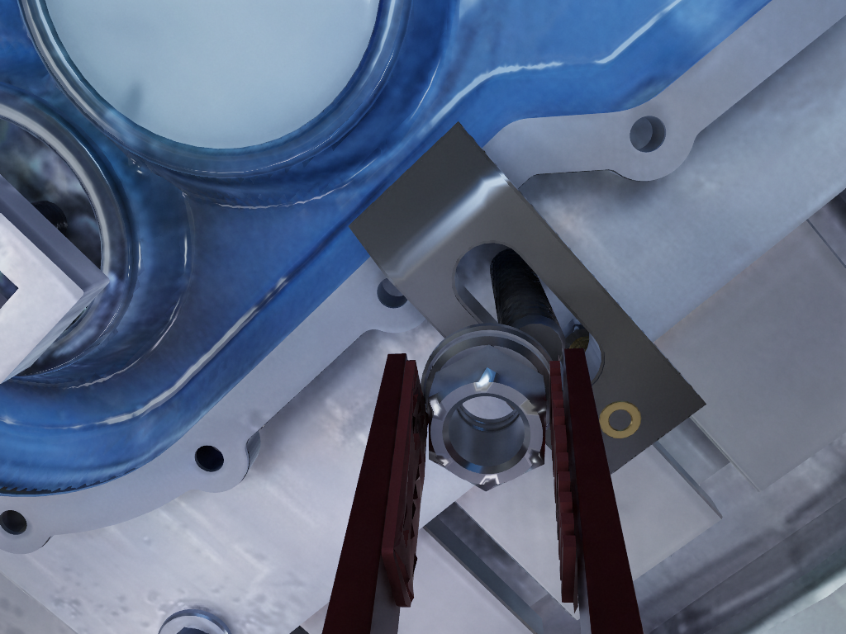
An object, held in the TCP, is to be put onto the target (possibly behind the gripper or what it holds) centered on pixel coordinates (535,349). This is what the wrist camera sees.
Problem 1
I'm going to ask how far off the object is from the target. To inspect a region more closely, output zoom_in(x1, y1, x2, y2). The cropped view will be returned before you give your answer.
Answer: zoom_in(360, 270, 610, 520)
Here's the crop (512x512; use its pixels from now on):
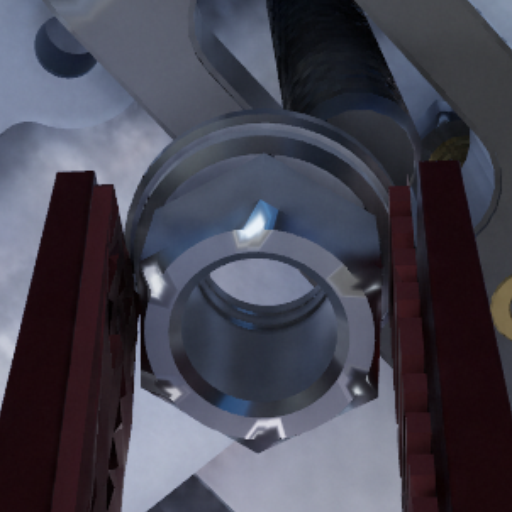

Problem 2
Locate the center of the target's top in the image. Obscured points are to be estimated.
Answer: [358, 162]

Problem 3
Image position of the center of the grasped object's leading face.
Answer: [265, 243]

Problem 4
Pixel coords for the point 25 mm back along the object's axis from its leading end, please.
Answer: [258, 336]

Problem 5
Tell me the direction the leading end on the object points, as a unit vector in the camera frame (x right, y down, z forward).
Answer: [0.12, -0.26, 0.96]

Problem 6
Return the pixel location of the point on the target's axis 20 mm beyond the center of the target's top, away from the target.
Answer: [378, 228]

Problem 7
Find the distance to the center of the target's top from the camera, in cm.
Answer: 16.3 cm

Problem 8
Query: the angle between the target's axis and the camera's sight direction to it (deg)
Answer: 20.0°

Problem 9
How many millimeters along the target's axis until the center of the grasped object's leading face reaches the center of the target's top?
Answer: 2.8 mm

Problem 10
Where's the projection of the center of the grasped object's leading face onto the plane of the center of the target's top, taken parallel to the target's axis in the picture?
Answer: [264, 234]

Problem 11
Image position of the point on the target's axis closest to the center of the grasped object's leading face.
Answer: [361, 170]

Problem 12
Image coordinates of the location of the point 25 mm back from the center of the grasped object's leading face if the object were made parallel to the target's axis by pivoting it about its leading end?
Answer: [274, 342]

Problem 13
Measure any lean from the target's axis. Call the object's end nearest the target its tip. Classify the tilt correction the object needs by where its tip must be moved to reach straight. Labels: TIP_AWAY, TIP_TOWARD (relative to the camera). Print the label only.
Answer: TIP_TOWARD

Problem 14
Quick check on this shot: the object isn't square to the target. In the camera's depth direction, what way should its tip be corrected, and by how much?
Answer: Toward the camera, 2.1°

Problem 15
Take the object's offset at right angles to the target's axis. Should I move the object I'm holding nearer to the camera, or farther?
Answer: I should move it nearer.

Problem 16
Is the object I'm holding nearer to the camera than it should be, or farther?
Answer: It's farther than it should be.
